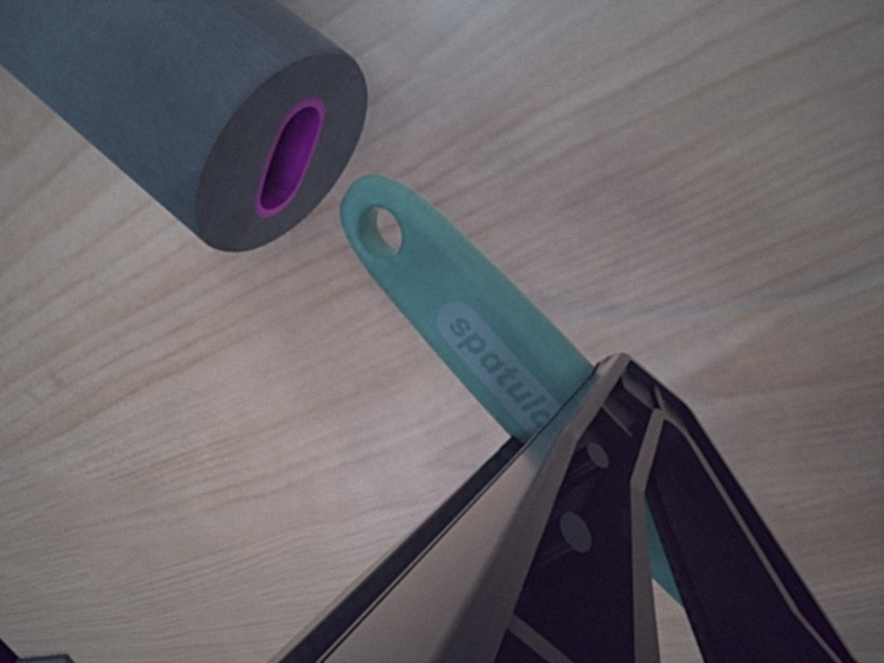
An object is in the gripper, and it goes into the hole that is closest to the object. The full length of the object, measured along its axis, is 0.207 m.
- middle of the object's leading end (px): x=350, y=188
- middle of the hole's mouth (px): x=289, y=160
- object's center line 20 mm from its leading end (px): x=444, y=287
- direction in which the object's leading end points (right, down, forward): [-0.68, -0.73, 0.06]
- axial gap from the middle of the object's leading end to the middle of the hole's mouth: 10.5 mm
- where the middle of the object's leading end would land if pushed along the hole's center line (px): x=299, y=146
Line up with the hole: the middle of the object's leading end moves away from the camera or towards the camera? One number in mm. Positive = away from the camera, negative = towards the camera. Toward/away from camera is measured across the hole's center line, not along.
0.4
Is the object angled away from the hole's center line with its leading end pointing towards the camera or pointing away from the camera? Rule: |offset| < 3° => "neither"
towards
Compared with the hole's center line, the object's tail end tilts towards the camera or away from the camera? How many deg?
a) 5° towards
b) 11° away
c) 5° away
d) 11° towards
c
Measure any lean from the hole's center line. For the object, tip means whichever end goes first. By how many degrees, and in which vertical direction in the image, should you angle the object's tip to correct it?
8° down
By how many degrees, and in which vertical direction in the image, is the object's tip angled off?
8° up
